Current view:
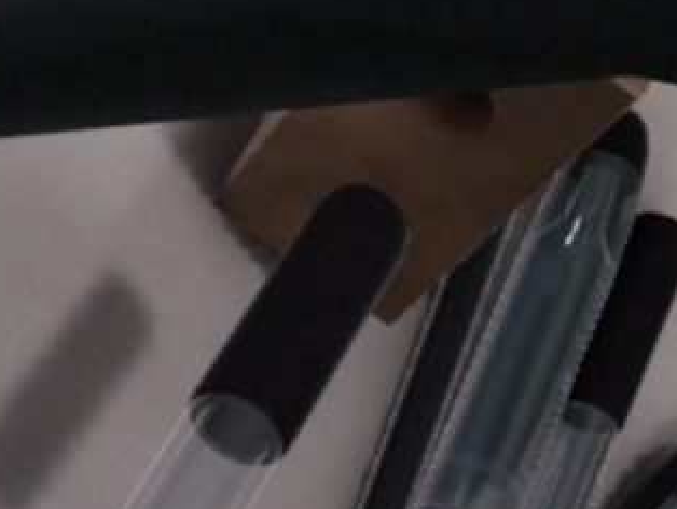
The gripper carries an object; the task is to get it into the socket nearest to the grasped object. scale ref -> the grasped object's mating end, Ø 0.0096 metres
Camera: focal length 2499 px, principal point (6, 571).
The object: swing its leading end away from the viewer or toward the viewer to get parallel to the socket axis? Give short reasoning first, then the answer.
If it were straight, the object would be seen about 57° from end-on
It's seen about 48° from end-on
Its back end leans 57 - 48 = 9° toward the viewer, so its leading end points away from the viewer
So: Toward
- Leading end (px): (368, 215)
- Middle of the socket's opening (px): (443, 96)
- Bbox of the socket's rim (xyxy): [394, 57, 493, 135]
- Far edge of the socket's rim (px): (427, 124)
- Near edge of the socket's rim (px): (461, 67)
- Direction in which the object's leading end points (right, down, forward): [0.47, -0.72, 0.51]
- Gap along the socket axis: 15.9 mm
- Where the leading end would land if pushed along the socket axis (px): (442, 92)
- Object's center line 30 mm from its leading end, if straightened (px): (218, 466)
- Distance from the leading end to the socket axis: 0.6 mm
